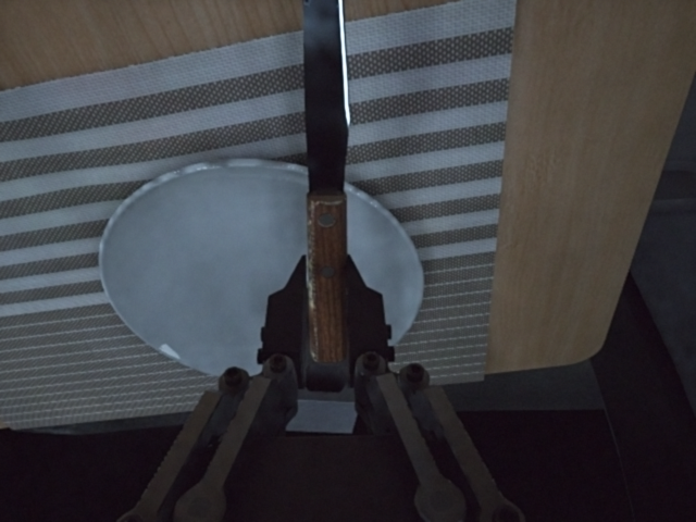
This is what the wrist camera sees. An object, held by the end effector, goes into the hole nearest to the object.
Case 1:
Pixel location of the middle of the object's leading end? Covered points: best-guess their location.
(329,354)

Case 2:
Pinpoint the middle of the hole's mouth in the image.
(324,378)

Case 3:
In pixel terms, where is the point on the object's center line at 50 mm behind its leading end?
(328,285)

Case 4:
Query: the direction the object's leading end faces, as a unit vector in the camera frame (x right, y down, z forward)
[-0.02, 0.75, 0.66]

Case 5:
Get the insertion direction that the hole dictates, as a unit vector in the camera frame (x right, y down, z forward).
[-0.14, 0.73, 0.67]

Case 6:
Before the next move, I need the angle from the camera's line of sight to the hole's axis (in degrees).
33°

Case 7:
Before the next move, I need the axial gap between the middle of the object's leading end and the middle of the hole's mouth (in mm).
27 mm

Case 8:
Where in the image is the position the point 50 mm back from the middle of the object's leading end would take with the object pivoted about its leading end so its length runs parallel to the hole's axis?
(341,288)

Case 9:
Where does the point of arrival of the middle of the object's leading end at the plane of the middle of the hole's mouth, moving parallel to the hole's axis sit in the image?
(324,383)

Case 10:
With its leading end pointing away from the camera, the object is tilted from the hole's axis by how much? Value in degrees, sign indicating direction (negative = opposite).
-1

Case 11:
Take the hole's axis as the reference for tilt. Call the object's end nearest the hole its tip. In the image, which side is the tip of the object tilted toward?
Right

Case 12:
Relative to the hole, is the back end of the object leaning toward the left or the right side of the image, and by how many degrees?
Toward the left side, 7 degrees

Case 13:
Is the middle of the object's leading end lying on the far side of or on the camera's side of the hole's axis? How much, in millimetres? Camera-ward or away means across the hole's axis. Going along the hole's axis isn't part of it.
Camera's side, 3 mm
